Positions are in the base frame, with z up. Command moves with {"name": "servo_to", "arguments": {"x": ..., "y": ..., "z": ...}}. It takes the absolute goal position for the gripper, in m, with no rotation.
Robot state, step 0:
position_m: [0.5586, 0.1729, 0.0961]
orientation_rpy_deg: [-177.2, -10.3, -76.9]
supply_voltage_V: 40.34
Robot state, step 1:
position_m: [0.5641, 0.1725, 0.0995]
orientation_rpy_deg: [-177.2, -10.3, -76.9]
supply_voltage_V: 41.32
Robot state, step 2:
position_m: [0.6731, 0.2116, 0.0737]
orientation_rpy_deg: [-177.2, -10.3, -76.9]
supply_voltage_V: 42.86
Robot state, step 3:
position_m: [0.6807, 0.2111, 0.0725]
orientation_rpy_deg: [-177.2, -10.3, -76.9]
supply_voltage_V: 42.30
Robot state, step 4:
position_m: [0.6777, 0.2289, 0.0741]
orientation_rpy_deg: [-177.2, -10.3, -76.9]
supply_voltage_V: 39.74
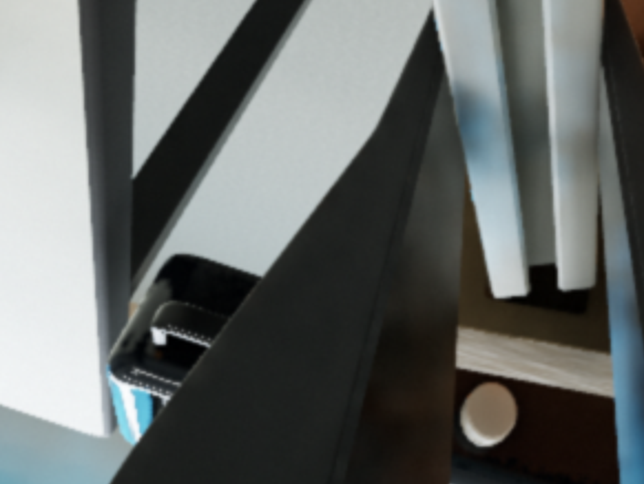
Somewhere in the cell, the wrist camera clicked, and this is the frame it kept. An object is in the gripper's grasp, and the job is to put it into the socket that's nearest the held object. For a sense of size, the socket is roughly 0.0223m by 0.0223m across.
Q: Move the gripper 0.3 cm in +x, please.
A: {"name": "servo_to", "arguments": {"x": 0.6807, "y": 0.2289, "z": 0.0741}}
